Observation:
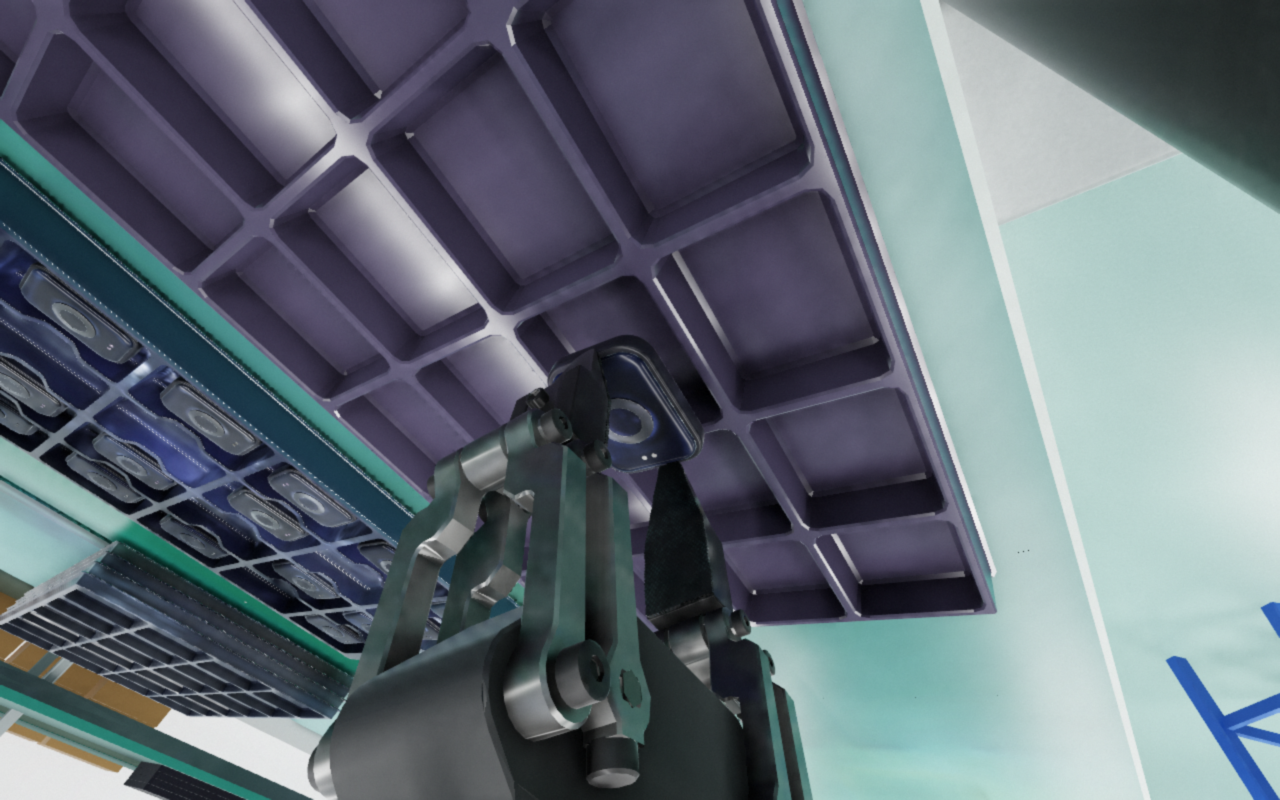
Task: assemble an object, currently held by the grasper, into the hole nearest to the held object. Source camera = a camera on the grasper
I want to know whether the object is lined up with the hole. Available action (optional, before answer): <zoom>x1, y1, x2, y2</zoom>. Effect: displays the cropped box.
<zoom>390, 140, 880, 630</zoom>
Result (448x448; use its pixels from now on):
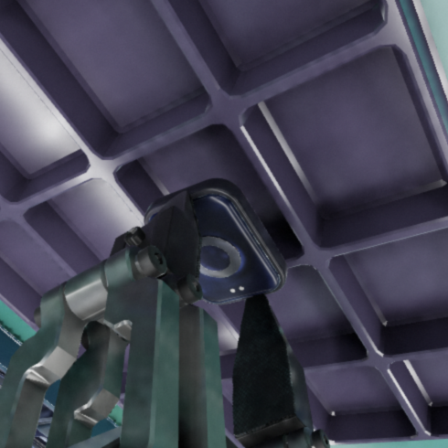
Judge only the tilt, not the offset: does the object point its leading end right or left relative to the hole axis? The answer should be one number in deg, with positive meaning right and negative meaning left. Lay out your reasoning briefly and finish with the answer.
Leading end at [219, 239]
10 mm back along its center line: [213, 257]
If it were straight, that would be at [213, 257]
The difference has a component of 0.5 px right
At about 2.78 px/mm, that's 0.5 / 2.78 = 0.2 mm
Its rear end leans asin(0.2 / 10) = 1° that way, so its leading end points left
=> -1
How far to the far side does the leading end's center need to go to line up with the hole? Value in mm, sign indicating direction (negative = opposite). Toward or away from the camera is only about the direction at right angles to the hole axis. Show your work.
Leading end at [219, 239], hole at [209, 214]
Gap along the axis ≈ 17.0 mm
Pushed straight in, it lands at [230, 211]
Its miss has a component of 9.7 px to the near side
Scale that way ≈ 1.87 px/mm
Offset = 9.7 / 1.87 = 5.2 mm
=> +5.2
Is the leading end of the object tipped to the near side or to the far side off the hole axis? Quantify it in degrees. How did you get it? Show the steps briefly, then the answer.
Leading end at [219, 239]
10 mm back along its center line: [213, 257]
If it were straight, that would be at [213, 257]
The difference has a component of 0.5 px to the near side
At about 1.92 px/mm, that's 0.5 / 1.92 = 0.3 mm
Its rear end leans asin(0.3 / 10) = 2° that way, so its leading end points to the far side
=> 2 degrees to the far side
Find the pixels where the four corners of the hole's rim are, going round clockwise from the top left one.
[108, 171], [223, 118], [308, 255], [199, 284]
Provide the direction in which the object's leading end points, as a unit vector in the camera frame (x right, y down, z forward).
[0.20, -0.64, 0.74]
